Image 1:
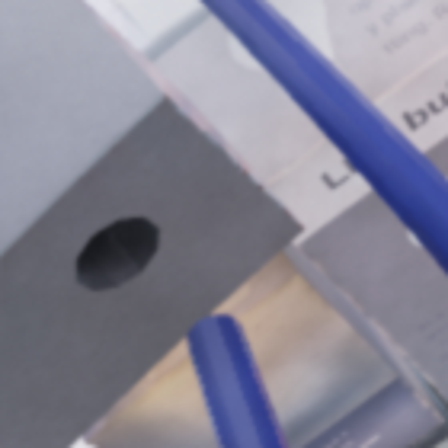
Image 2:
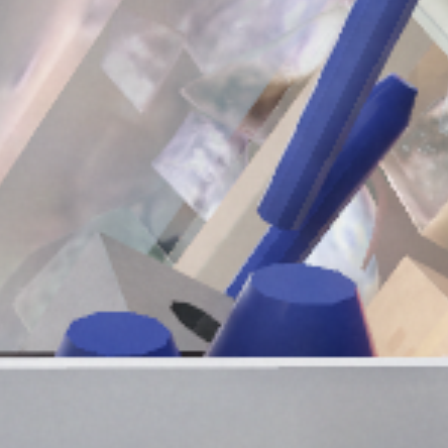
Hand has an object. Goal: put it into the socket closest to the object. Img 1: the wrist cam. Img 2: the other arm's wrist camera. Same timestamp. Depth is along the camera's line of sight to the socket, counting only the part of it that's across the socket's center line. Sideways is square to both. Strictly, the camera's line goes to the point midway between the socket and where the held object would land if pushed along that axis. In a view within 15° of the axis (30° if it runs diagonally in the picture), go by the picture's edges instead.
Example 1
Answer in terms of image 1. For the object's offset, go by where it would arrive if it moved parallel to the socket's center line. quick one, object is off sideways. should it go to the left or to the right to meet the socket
to the left

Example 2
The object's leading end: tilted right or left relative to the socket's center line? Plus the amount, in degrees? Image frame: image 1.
13° right

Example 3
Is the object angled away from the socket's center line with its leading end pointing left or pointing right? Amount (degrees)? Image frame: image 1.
13° right

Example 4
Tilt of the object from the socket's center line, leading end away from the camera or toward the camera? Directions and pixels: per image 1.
away

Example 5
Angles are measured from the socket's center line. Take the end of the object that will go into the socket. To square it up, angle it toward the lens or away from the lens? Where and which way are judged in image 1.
Toward the lens

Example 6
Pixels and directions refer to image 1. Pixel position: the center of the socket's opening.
(117, 254)

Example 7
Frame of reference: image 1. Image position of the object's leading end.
(214, 335)

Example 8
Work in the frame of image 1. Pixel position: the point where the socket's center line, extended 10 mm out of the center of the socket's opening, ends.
(149, 296)

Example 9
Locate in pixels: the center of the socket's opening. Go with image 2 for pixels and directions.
(203, 325)

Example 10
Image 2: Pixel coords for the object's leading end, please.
(278, 216)

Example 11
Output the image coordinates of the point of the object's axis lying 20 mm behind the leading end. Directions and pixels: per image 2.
(329, 113)

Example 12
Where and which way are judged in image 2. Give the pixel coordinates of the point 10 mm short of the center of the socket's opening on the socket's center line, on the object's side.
(237, 278)

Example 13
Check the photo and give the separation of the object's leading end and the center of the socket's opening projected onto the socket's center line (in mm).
21.7

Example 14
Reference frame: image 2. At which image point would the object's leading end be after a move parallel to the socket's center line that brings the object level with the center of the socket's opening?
(205, 318)

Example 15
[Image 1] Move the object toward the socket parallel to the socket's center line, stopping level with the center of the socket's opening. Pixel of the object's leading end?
(140, 240)

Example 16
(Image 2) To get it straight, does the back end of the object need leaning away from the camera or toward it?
Away from the camera
